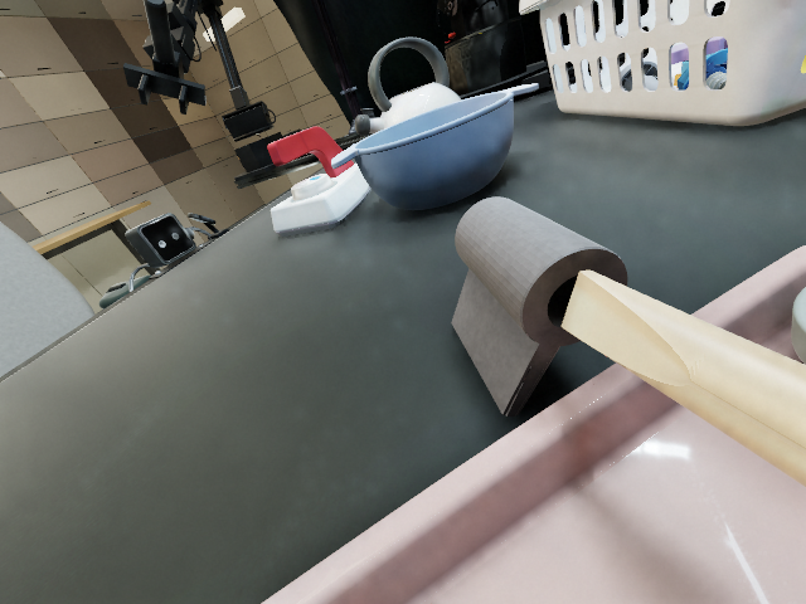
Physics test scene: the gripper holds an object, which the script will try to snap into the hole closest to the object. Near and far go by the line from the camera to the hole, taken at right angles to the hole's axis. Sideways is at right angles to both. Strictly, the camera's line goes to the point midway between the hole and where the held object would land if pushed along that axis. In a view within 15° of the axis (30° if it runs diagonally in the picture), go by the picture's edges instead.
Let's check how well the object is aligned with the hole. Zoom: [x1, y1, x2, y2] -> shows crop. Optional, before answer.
[430, 160, 790, 520]
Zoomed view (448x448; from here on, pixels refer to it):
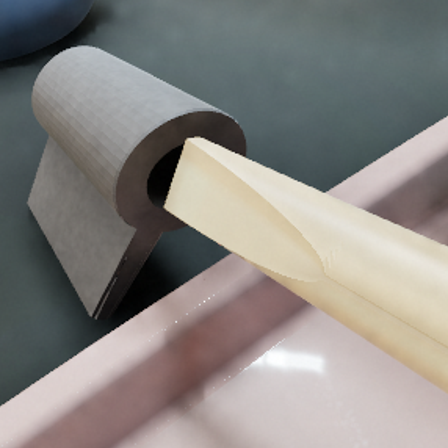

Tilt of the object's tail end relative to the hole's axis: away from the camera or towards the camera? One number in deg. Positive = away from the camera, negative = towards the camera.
5

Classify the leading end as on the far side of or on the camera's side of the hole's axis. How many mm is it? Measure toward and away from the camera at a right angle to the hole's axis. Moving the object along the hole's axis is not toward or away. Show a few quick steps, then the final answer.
Leading end at (180, 173), hole at (181, 176)
Gap along the axis ≈ 3.3 mm
Pushed straight in, it lands at (168, 163)
Its miss has a component of 17.9 px towards the camera
Scale that way ≈ 4.14 px/mm
Offset = 17.9 / 4.14 = 4.3 mm
So: 4.3 mm to the camera's side

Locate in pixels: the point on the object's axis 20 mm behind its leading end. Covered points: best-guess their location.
(301, 238)

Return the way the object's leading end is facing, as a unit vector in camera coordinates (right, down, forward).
[-0.33, -0.42, 0.84]

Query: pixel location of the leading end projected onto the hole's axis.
(193, 186)

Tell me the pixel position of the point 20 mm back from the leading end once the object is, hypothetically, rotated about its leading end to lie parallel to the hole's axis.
(279, 250)
